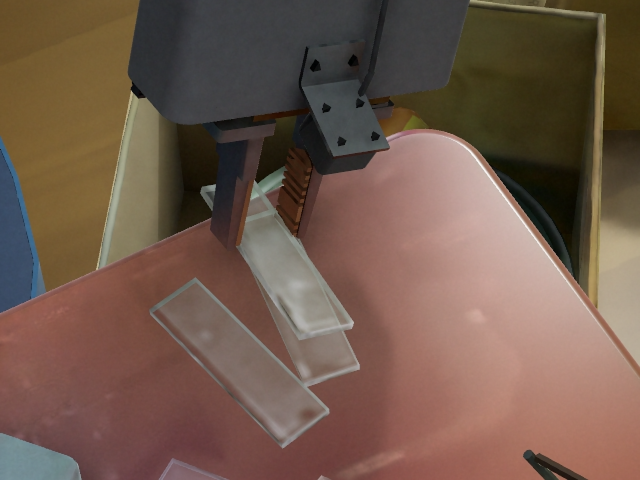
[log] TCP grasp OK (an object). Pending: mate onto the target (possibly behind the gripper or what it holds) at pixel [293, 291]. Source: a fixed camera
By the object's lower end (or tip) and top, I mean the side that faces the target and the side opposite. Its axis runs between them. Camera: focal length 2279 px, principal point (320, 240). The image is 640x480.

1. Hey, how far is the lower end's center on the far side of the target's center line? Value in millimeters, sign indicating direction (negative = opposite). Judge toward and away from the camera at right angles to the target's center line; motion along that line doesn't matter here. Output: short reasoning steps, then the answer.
Lower end at (274, 259), target at (293, 291)
Gap along the axis ≈ 20.2 mm
Pushed straight on, it lands at (276, 286)
Its miss has a component of 6.1 px away from the camera
Scale that way ≈ 1.88 px/mm
Offset = 6.1 / 1.88 = 3.2 mm
So: 3.2

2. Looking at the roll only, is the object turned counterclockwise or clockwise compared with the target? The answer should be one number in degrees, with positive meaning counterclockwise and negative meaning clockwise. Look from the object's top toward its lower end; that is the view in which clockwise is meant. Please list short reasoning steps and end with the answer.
Across its lower end, its midline runs from (248, 264) to (300, 254)
Matched to the target, that would run from (246, 262) to (301, 257)
So it's rolled about 7° counterclockwise
So: 7

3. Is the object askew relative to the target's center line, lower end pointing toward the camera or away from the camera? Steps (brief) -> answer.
Lower end at (274, 259)
10 mm back along its center line: (279, 242)
If it were straight, that would be at (273, 245)
The difference has a component of 3.6 px away from the camera
At about 1.9 px/mm, that's 3.6 / 1.9 = 1.9 mm
Its top leans asin(1.9 / 10) = 11° that way, so its lower end points toward the camera
So: toward

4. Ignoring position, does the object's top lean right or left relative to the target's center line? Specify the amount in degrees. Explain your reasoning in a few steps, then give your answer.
Lower end at (274, 259)
10 mm back along its center line: (279, 242)
If it were straight, that would be at (273, 245)
The difference has a component of 6.9 px right
At about 2.35 px/mm, that's 6.9 / 2.35 = 2.9 mm
Its top leans asin(2.9 / 10) = 17° that way, so its lower end points left
So: 17° right
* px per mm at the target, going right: 2.3
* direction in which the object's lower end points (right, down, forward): [-0.25, 0.73, 0.64]
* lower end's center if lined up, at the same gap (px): (291, 264)
